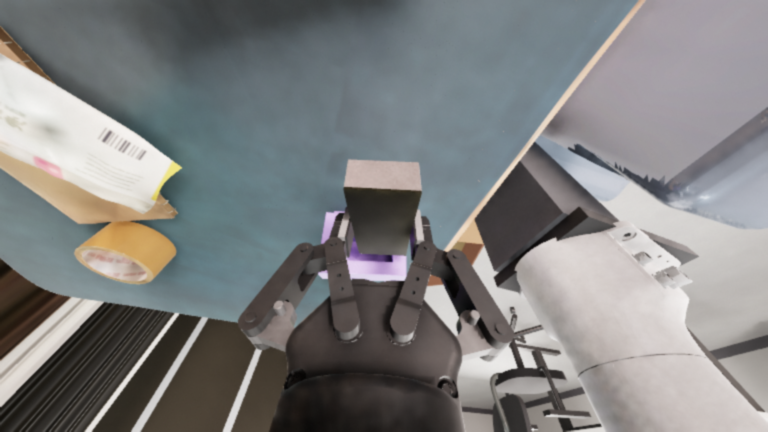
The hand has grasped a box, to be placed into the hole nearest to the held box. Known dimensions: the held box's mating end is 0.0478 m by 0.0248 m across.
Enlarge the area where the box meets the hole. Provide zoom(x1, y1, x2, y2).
zoom(310, 140, 470, 300)
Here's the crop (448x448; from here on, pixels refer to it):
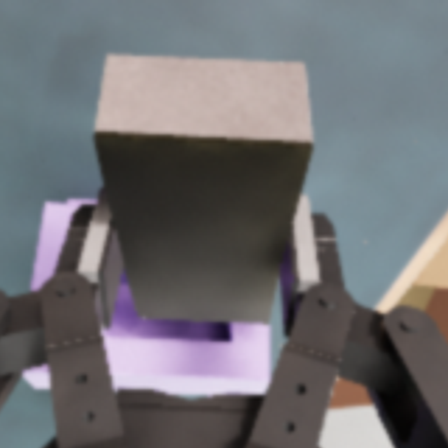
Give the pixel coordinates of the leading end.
(205, 289)
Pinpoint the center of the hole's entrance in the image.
(166, 304)
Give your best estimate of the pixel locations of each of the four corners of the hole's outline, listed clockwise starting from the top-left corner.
(104, 268), (233, 273), (232, 342), (96, 336)
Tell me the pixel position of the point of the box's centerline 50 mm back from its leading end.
(205, 225)
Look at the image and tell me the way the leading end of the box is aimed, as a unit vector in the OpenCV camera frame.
[0.00, 0.49, 0.87]
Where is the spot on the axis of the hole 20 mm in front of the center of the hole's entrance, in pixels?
(164, 285)
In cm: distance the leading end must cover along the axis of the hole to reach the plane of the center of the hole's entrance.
Can't tell exactly at this size: about 0.40 to 3.00 cm. A closer look would settle it.
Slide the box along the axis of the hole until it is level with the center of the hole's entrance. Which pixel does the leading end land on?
(205, 297)
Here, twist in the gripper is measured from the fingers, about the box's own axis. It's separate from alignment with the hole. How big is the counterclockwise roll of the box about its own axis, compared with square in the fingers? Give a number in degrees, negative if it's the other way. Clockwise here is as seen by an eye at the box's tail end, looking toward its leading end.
-1
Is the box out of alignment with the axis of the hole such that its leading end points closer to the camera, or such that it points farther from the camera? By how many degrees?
closer, 3 deg
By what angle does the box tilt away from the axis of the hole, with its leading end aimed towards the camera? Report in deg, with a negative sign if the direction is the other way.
3
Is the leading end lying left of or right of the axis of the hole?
right
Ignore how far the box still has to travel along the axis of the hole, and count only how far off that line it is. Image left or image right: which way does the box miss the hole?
Image right
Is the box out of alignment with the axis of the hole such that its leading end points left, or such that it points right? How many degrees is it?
0 deg
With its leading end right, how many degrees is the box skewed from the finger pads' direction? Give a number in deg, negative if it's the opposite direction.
0
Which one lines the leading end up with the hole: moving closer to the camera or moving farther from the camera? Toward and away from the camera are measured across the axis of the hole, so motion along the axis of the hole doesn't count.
closer
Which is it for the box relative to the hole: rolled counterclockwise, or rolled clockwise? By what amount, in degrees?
clockwise, 1 deg
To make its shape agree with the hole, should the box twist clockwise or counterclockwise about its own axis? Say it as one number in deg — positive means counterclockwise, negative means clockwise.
1
